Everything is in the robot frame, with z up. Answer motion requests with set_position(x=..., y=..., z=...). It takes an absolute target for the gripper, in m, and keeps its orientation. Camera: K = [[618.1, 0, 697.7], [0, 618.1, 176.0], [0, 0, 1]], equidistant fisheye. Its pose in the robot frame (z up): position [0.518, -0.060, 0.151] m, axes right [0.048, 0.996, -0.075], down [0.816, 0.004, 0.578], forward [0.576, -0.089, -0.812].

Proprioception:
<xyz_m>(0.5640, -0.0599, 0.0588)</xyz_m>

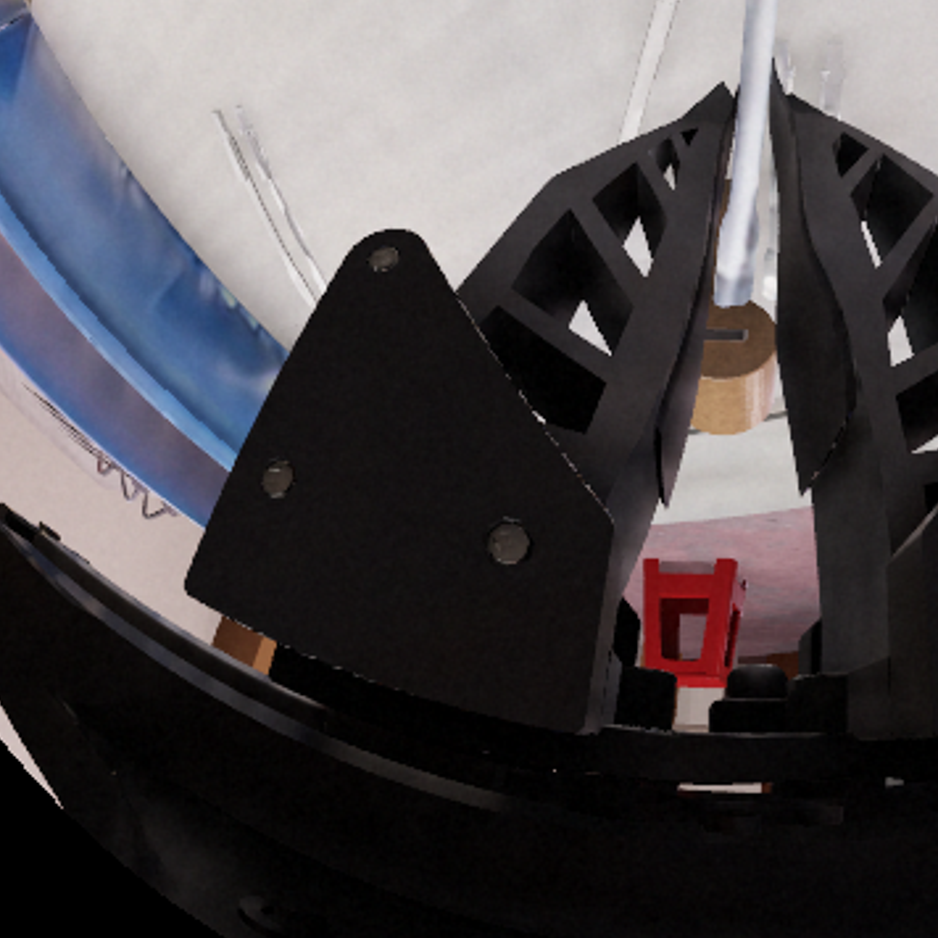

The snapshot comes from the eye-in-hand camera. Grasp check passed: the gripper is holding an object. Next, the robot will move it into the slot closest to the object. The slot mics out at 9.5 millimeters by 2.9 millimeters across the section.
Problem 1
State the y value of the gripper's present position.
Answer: -0.0599

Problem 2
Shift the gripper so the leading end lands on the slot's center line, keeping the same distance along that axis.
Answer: set_position(x=0.5640, y=-0.0622, z=0.0558)
